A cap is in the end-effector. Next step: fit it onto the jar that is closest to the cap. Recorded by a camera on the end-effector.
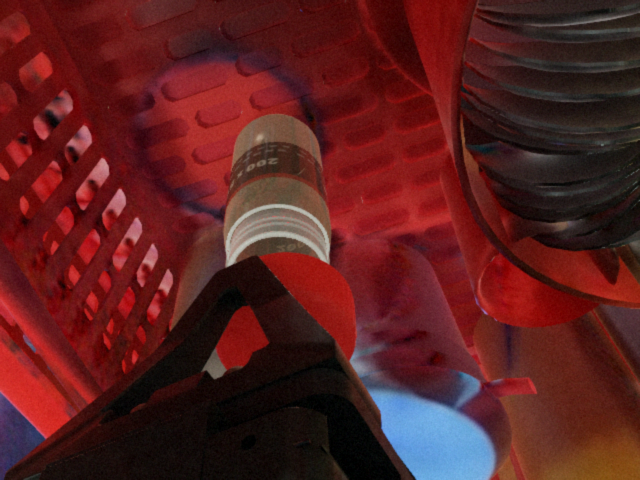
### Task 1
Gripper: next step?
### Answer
Move the cap 2.3 mm to the left. Then guide it straight on.
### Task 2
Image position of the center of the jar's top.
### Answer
(278, 275)
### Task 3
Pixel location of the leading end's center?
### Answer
(285, 308)
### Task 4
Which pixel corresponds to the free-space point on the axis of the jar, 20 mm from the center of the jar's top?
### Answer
(278, 314)
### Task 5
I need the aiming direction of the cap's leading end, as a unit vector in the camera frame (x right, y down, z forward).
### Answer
[-0.04, -0.55, 0.84]
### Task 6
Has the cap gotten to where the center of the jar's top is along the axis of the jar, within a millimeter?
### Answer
No
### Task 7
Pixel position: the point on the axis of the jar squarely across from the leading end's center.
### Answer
(278, 308)
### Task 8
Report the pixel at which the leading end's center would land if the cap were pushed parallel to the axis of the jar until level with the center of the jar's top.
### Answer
(285, 275)
